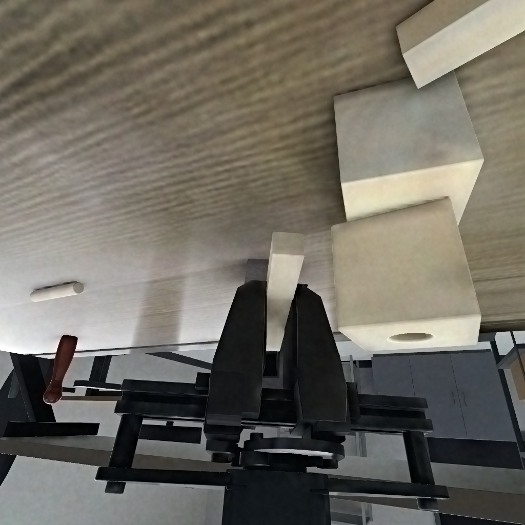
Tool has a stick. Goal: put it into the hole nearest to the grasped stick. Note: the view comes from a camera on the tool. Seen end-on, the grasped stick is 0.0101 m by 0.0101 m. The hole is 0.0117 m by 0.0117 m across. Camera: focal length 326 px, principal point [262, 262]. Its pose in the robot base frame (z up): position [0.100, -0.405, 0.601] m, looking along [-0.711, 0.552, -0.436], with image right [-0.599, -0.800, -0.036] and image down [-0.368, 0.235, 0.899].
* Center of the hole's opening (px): [265, 363]
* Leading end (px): [269, 341]
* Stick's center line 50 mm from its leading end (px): [281, 278]
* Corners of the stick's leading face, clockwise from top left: [259, 330], [279, 332], [279, 351], [258, 350]
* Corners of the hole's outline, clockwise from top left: [254, 350], [277, 351], [277, 376], [252, 375]
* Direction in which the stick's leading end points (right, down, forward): [-0.07, 0.64, 0.77]
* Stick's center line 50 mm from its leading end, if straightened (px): [275, 309]
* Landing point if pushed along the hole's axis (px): [269, 343]

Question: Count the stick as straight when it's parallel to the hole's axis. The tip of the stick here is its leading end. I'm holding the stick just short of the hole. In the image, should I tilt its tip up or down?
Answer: Up

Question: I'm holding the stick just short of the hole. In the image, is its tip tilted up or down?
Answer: Down

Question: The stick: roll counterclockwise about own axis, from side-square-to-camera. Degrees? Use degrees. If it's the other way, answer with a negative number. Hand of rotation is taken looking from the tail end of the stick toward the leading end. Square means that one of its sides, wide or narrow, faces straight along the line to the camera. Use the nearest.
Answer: 8.8

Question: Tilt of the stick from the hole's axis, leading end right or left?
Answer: Left

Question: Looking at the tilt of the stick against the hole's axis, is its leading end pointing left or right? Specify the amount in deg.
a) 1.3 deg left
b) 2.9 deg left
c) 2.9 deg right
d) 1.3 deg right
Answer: b

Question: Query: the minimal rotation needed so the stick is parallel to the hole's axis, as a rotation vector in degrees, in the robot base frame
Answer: [-9, -11, 2]

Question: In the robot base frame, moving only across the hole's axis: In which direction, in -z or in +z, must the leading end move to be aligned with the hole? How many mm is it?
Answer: +z, 9.6 mm

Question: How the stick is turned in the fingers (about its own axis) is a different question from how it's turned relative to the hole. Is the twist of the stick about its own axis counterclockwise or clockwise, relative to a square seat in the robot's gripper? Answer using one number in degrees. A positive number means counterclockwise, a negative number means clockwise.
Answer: 0.2

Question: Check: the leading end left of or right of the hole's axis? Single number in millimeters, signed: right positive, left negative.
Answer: 1.8

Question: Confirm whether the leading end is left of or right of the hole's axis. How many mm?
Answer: Right, 1.8 mm

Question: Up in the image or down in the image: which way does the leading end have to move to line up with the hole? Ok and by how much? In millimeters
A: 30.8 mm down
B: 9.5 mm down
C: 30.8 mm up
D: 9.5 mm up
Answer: B

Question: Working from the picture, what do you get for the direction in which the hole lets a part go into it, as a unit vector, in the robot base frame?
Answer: [-0.79, 0.62, 0.00]

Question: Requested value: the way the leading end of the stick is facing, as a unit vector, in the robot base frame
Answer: [-0.74, 0.63, 0.24]
